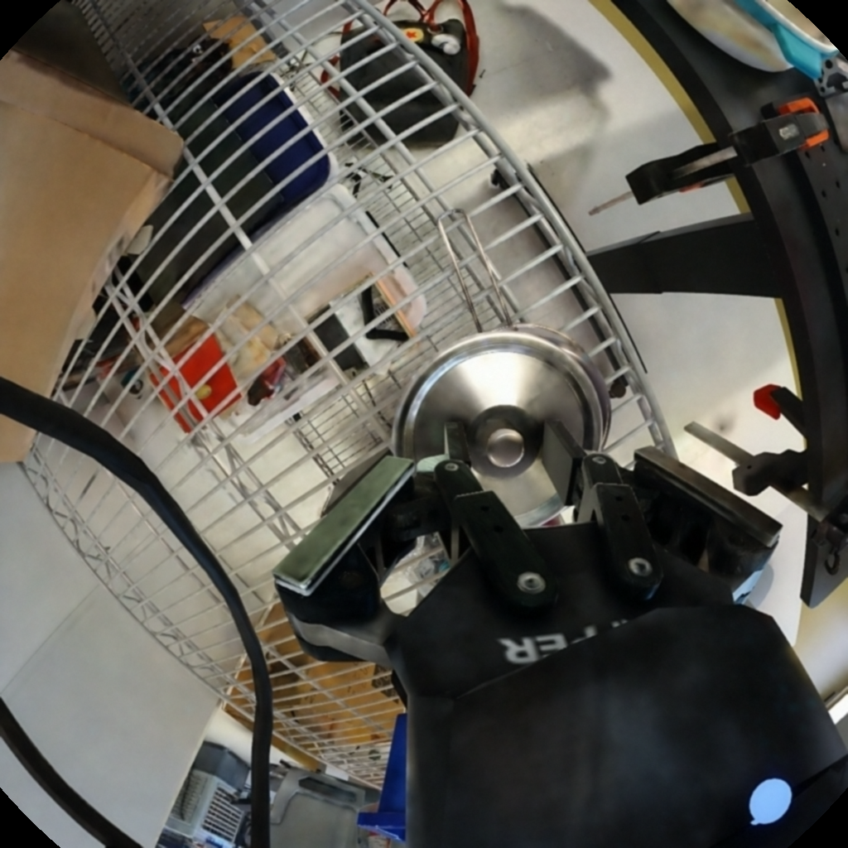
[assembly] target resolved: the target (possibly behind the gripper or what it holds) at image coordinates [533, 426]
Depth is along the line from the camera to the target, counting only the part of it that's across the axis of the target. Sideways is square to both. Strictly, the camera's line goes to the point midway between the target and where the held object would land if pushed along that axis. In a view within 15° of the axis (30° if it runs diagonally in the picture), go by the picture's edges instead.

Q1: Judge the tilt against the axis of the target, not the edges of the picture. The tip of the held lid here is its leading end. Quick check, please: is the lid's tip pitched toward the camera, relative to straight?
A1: No

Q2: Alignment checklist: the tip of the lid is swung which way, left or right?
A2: left

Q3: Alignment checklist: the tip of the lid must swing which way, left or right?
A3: right

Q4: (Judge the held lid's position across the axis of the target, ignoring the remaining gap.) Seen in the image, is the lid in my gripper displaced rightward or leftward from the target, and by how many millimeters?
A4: Leftward, 16.7 mm

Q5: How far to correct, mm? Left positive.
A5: -16.7 mm

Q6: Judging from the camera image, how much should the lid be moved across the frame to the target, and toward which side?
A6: 16.7 mm toward the right
